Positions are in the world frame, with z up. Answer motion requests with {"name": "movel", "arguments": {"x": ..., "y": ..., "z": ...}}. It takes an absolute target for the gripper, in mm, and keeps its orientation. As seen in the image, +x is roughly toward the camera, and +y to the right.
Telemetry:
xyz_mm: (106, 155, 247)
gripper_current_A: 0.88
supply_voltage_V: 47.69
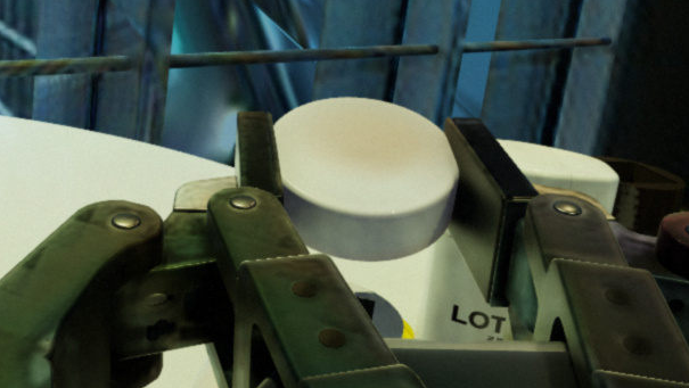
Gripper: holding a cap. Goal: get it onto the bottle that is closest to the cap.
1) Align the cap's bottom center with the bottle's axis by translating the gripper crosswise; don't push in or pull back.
{"name": "movel", "arguments": {"x": 106, "y": 151, "z": 247}}
